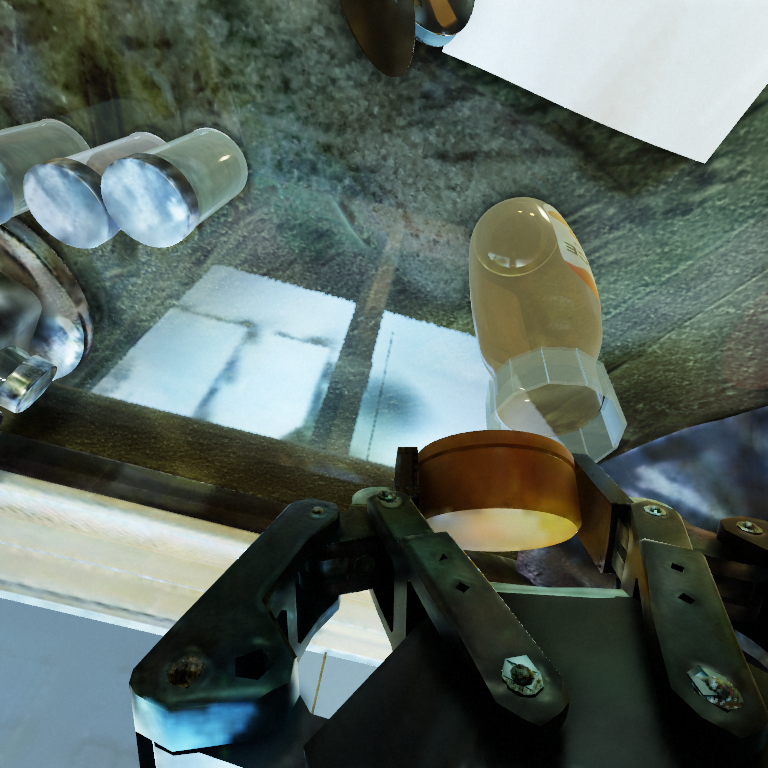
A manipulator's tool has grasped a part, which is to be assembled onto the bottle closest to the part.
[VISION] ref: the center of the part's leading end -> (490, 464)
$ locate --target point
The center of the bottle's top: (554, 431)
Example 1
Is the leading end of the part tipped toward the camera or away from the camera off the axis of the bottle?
Toward
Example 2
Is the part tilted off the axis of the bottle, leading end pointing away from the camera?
No
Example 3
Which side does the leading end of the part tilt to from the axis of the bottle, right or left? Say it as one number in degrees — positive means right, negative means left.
1
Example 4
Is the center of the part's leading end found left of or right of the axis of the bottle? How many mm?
Left, 23 mm
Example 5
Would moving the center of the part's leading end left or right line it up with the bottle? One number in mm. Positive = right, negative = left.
23
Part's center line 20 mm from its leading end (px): (494, 521)
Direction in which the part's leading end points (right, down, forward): [0.06, -0.83, 0.55]
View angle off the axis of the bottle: 46°
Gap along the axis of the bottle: 15 mm
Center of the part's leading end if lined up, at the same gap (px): (561, 463)
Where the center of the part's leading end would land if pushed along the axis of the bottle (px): (488, 433)
